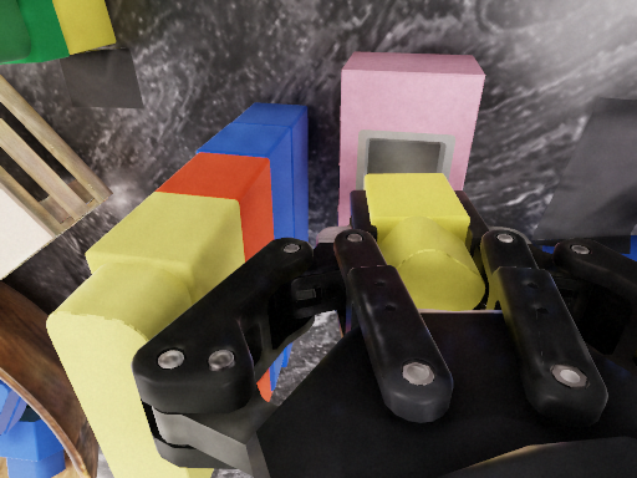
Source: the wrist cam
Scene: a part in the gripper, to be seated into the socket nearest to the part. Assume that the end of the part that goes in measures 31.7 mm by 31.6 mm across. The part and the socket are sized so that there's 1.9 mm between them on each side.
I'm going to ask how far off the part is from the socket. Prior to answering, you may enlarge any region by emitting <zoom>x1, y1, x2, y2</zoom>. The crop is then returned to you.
<zoom>260, 60, 520, 320</zoom>
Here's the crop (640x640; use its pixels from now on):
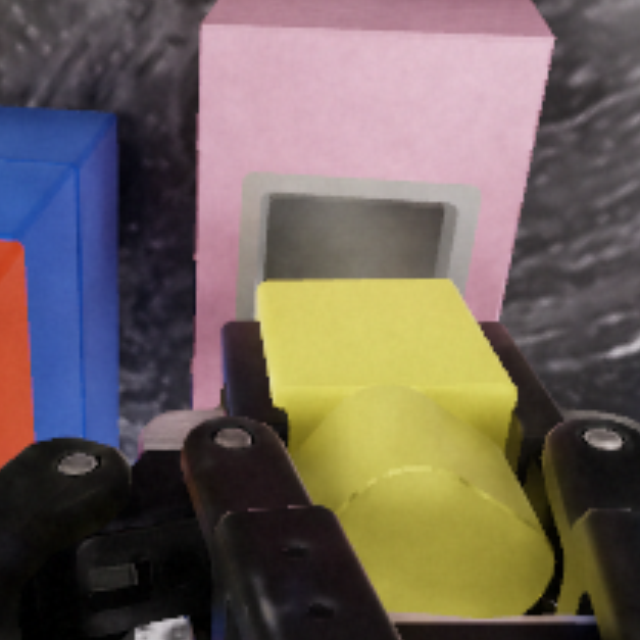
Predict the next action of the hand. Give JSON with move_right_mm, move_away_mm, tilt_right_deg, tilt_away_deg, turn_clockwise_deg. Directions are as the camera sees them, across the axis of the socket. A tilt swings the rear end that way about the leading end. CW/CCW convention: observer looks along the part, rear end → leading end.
{"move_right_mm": -0.8, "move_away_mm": -1.4, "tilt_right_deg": -9, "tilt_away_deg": 2, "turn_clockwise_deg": 2}
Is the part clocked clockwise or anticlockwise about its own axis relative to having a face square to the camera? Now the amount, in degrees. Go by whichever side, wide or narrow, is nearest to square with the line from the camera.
Clockwise, 19°
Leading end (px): (348, 367)
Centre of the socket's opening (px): (348, 287)
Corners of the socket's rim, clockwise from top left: (261, 191), (459, 203), (430, 377), (250, 361)
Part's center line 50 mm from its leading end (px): (403, 542)
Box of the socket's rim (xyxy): [250, 191, 459, 377]
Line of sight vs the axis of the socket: 24°
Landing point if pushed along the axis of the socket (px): (352, 294)
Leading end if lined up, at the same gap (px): (344, 359)
